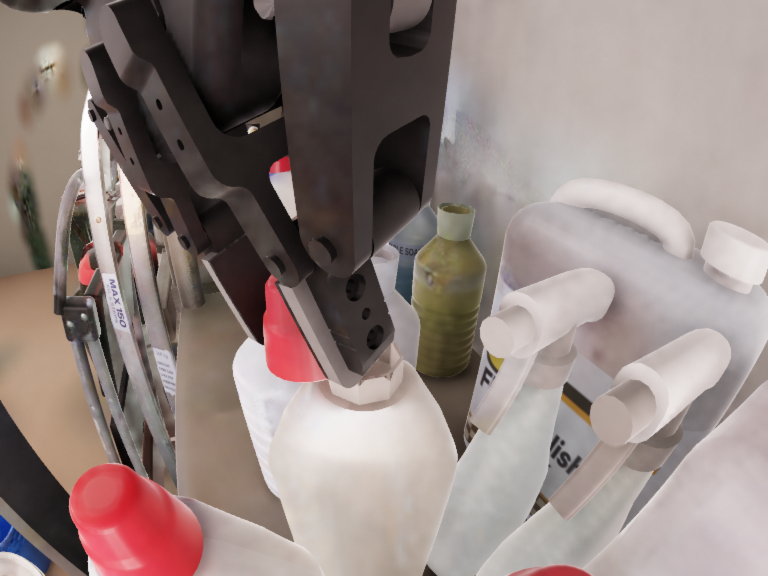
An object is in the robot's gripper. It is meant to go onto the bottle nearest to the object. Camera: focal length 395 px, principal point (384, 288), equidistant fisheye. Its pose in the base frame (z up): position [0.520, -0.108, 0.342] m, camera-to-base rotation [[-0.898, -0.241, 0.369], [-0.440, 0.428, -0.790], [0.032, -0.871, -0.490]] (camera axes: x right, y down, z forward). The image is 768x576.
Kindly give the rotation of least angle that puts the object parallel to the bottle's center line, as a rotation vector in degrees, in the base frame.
[1, -11, 0]
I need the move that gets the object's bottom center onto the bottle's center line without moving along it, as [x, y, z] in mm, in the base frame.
[-8.0, -16.4, 0.0]
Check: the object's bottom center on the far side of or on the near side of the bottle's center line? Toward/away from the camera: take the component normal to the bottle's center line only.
Near side
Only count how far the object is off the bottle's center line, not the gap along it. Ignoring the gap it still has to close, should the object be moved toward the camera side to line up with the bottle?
No
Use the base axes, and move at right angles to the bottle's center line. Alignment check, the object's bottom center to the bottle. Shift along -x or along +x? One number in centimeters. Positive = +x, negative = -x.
-0.80
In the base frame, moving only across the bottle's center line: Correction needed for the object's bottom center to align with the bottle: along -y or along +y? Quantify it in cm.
1.64 cm -y
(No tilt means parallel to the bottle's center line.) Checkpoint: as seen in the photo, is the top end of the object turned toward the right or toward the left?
left
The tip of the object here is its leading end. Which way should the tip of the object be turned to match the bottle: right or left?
Left
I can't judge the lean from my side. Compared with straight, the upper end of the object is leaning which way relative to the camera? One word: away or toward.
away
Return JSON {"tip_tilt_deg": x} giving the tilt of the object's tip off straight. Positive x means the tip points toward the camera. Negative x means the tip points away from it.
{"tip_tilt_deg": 5}
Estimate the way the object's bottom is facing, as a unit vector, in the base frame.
[-0.18, -0.02, -0.98]
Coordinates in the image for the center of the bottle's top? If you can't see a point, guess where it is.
(364, 353)
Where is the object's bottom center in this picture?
(318, 350)
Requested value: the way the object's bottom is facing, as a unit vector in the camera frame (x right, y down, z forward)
[0.14, 0.89, 0.43]
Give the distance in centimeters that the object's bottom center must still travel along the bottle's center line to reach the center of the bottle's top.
1.00 cm
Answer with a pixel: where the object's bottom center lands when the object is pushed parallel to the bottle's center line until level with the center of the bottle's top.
(320, 373)
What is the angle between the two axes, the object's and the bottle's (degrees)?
11
